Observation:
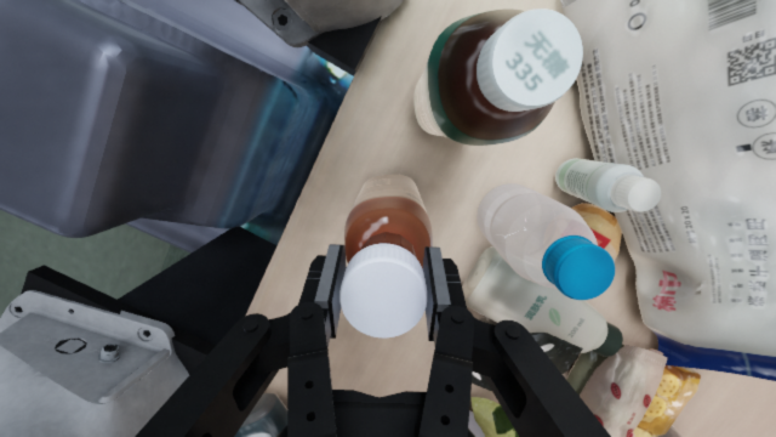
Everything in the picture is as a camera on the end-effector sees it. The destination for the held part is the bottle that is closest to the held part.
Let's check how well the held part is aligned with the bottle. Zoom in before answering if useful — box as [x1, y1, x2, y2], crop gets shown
[320, 230, 450, 360]
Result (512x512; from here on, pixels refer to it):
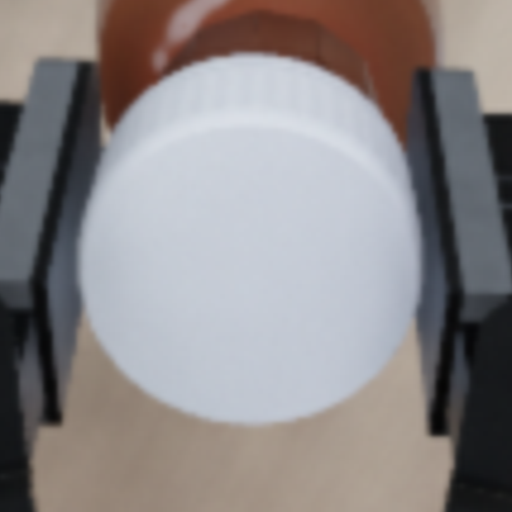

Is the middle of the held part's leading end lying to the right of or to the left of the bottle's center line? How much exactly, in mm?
1 mm left

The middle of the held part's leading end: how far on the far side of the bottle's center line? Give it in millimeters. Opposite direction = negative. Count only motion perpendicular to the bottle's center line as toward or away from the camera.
-1

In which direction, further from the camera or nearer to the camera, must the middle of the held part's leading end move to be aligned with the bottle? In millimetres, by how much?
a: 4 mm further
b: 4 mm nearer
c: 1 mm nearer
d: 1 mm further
d

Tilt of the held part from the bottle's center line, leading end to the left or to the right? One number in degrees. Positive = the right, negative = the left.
-1
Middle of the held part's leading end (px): [253, 195]
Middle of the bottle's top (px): [264, 164]
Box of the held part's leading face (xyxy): [97, 50, 409, 332]
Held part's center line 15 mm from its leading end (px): [250, 254]
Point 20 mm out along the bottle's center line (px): [260, 230]
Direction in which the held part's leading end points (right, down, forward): [0.01, -0.28, 0.96]
